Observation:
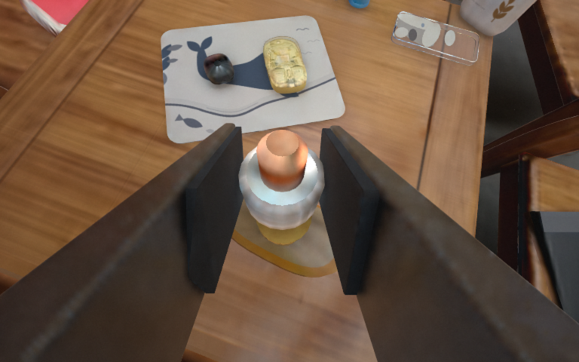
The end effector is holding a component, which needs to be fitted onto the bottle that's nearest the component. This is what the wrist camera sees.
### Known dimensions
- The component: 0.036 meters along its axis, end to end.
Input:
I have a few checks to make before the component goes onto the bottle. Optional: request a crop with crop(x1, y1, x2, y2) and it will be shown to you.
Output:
crop(180, 130, 330, 280)
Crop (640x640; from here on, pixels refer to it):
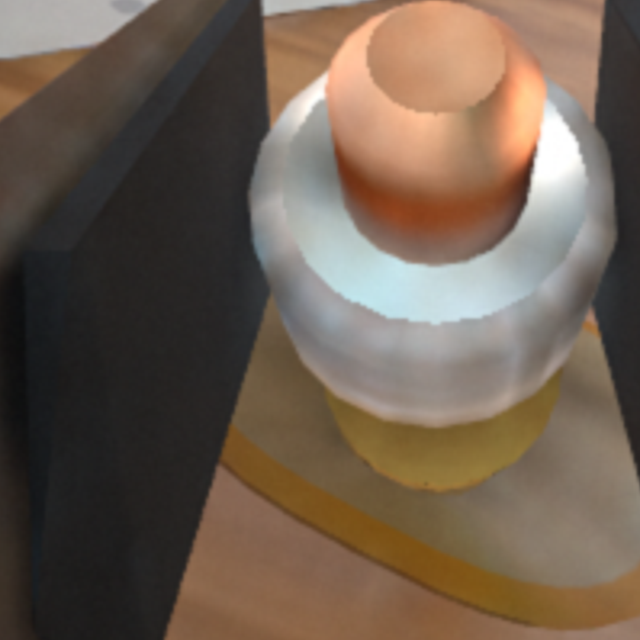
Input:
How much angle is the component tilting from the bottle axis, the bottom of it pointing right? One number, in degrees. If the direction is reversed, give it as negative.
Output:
1.0
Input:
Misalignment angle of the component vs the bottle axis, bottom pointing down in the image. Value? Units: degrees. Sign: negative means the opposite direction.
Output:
9.4
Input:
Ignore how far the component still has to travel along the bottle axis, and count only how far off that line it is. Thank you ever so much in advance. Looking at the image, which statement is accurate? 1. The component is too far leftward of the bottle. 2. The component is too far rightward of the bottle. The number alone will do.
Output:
1
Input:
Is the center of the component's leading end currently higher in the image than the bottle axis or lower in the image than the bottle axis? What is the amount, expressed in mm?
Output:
higher, 8 mm
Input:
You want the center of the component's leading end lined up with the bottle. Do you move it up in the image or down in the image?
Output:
down
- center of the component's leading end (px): (434, 273)
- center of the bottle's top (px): (443, 361)
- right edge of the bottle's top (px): (563, 362)
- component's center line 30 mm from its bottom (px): (435, 106)
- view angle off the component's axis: 23.6 deg
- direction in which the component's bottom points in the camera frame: [-0.03, 0.45, 0.89]
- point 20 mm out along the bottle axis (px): (449, 323)
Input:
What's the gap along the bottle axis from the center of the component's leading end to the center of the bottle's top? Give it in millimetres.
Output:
Can't tell exactly when looking along the axis: probably 4 to 15 mm. A side view would settle it.
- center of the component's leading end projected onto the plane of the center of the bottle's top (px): (433, 289)
